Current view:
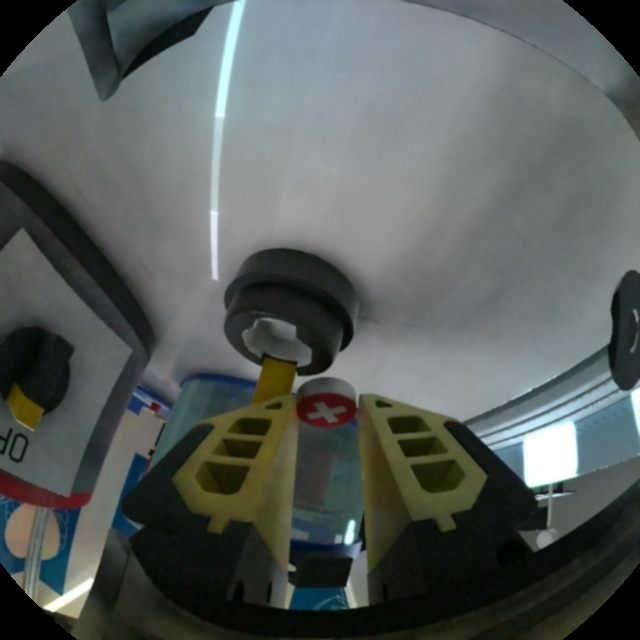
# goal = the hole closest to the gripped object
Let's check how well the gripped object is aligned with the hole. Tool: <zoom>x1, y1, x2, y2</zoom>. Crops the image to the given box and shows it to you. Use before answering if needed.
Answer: <zoom>180, 190, 480, 490</zoom>
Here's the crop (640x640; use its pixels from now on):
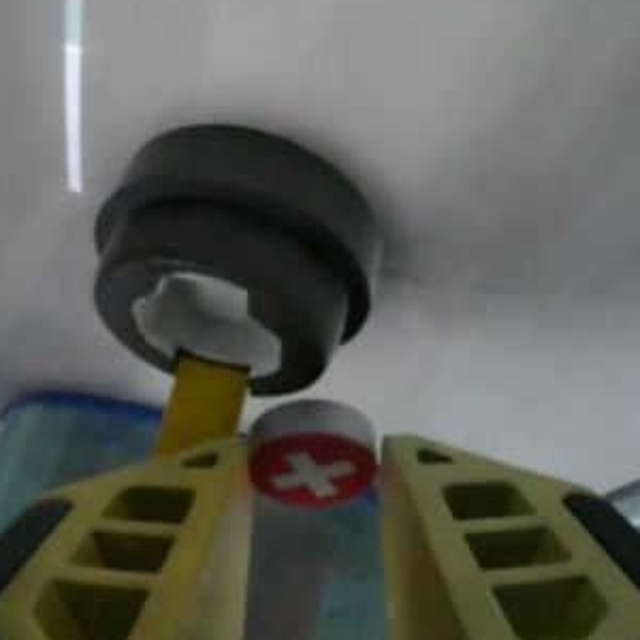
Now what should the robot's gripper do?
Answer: Tilt the gripped object's rear end 9° left and 17° away from the camera, pivoting on its leading end. Shift the gripped object 22.4 mm left and 10.4 mm towards the camera. Then slide it straight in.
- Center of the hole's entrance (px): (204, 334)
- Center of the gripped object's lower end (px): (311, 437)
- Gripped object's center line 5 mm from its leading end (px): (312, 460)
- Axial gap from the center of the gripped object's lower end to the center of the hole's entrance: 8.1 mm
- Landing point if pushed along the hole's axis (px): (321, 396)
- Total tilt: 19°
